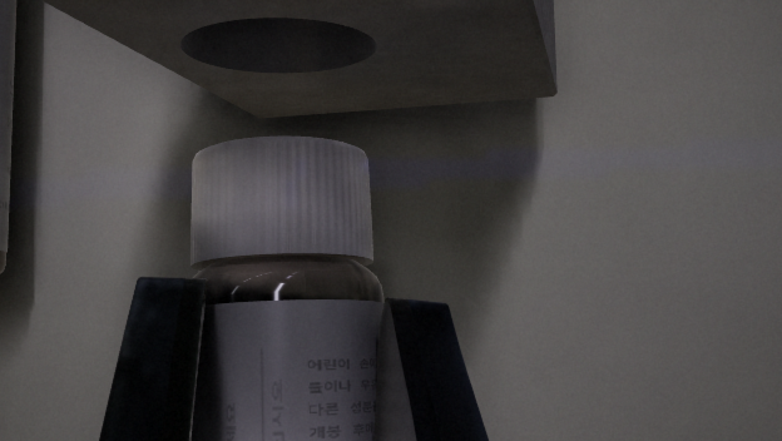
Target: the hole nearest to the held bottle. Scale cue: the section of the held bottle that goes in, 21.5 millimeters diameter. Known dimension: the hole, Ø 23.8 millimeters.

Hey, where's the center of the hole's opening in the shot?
(279, 48)
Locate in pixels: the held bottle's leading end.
(281, 155)
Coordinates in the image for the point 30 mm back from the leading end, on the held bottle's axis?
(286, 407)
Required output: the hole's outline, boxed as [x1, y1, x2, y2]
[181, 17, 376, 73]
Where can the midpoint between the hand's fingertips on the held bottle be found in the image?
(288, 362)
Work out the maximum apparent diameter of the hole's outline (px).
196 px
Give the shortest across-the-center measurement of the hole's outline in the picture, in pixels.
55 px
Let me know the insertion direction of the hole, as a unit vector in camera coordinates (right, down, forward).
[-0.02, -1.00, 0.09]
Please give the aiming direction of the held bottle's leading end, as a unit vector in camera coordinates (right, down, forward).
[-0.04, -0.99, 0.15]
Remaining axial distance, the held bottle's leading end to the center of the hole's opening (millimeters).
13.3 mm
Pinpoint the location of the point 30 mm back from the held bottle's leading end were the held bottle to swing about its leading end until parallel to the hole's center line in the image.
(283, 406)
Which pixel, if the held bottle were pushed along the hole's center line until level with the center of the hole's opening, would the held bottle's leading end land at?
(279, 48)
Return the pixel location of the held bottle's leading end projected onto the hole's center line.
(280, 155)
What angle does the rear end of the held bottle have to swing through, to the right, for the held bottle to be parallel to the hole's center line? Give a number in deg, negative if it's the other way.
-1
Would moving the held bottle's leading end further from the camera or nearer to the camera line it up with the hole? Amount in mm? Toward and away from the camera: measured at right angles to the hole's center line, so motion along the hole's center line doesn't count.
nearer, 0.1 mm
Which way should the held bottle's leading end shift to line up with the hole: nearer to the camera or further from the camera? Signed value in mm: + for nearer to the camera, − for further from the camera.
+0.1
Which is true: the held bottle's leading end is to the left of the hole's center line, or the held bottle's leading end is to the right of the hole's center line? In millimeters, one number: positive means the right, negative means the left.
0.0
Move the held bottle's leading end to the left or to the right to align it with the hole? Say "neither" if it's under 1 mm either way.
neither
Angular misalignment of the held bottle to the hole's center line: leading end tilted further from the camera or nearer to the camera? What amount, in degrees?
further, 3°
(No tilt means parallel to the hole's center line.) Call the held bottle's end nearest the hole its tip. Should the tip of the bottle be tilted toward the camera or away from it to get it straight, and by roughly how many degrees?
Toward the camera, 3°
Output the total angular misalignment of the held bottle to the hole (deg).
4°
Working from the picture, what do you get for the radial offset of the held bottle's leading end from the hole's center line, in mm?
0.1 mm
